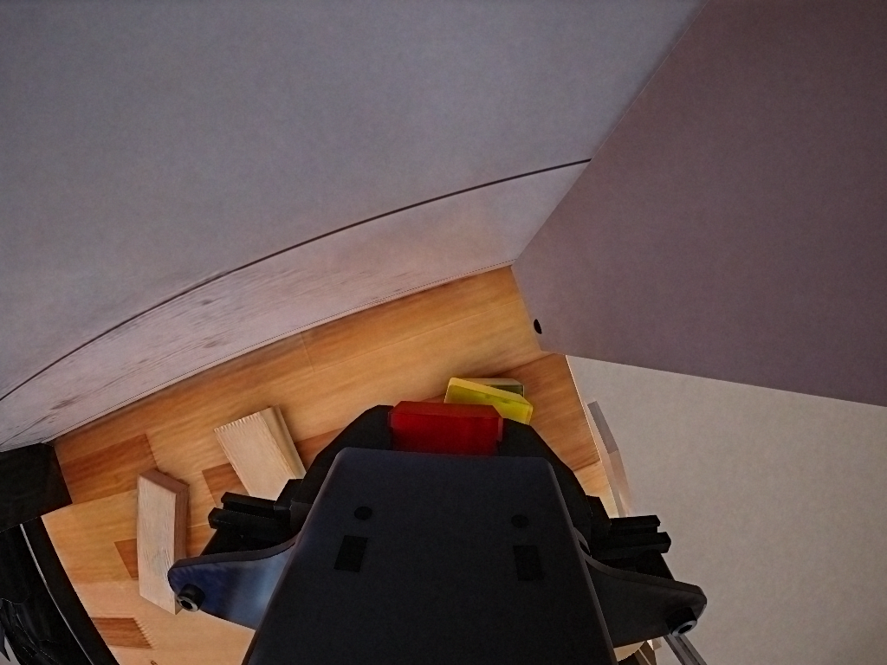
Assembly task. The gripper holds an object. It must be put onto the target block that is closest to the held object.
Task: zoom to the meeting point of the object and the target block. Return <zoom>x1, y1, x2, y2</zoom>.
<zoom>310, 290, 630, 610</zoom>
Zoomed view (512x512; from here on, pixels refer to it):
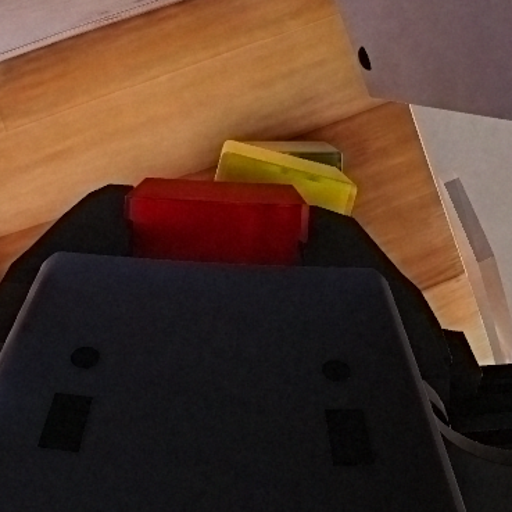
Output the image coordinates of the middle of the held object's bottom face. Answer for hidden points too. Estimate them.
(215, 249)
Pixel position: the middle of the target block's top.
(273, 236)
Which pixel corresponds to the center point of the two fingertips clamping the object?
(215, 253)
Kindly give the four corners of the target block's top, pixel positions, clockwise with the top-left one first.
(223, 150), (360, 185), (320, 316), (186, 284)
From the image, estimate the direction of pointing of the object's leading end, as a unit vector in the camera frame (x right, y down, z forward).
[0.01, 0.05, 1.00]
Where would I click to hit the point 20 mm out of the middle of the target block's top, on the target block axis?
(279, 262)
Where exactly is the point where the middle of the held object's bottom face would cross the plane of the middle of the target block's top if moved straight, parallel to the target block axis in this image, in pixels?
(216, 245)
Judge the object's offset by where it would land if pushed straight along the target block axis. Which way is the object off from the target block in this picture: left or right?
left
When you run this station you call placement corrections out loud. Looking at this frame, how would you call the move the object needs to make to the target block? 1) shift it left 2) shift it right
2
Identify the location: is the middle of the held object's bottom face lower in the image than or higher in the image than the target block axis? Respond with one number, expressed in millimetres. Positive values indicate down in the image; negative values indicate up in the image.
1.9
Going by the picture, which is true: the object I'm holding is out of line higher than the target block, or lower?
lower
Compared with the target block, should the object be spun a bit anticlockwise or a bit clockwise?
clockwise
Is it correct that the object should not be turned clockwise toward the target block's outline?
No
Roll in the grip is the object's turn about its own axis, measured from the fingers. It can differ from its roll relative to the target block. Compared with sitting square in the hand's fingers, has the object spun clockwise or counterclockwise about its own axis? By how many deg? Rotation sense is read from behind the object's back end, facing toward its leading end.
0 deg
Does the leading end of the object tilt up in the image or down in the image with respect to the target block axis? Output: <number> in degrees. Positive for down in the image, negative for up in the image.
2
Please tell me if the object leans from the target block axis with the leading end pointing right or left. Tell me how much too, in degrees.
left, 1 deg
